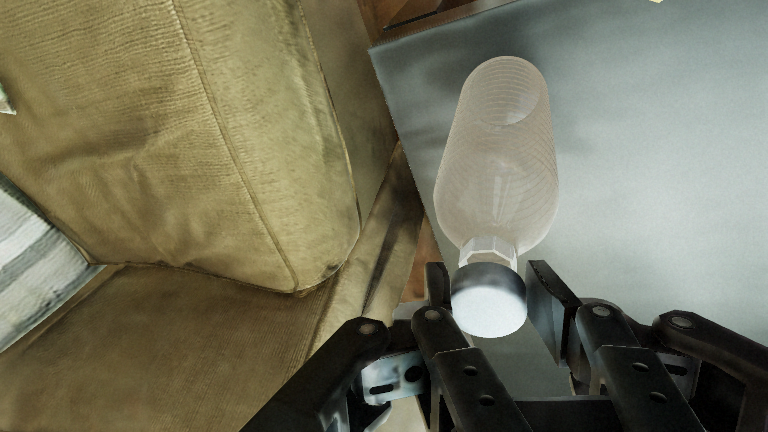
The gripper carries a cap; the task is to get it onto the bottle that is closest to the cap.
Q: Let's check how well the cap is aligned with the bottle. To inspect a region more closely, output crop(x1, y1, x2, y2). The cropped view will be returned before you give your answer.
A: crop(430, 200, 560, 330)
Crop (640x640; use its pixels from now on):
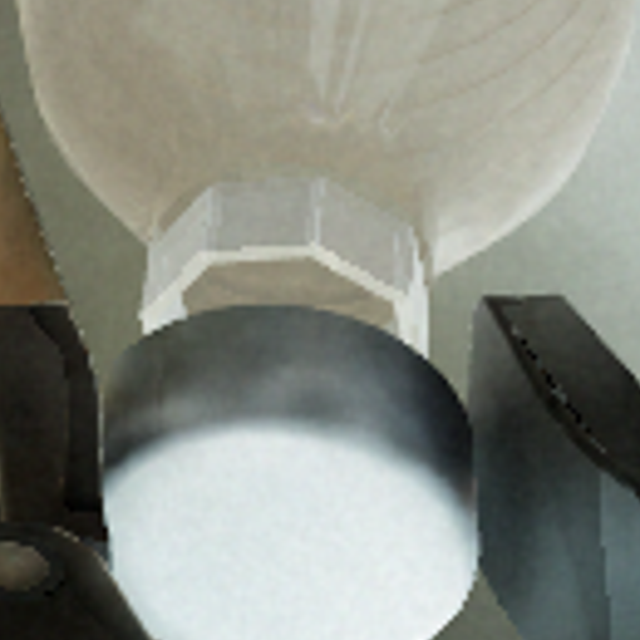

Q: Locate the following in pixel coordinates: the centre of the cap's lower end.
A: (277, 437)

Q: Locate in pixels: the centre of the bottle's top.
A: (282, 347)

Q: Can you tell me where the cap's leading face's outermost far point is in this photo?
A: (267, 562)

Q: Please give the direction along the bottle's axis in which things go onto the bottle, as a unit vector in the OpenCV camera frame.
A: [0.24, -0.60, 0.76]

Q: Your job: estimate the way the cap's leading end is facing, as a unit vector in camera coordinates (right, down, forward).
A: [0.22, -0.59, 0.78]

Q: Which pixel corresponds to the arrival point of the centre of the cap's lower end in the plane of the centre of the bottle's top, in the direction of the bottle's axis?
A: (285, 323)

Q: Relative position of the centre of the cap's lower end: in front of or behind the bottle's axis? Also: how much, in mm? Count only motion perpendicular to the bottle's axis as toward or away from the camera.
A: 2.9 mm in front

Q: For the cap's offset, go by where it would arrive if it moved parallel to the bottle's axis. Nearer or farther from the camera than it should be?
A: nearer

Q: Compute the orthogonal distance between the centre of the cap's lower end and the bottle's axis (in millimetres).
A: 2.9
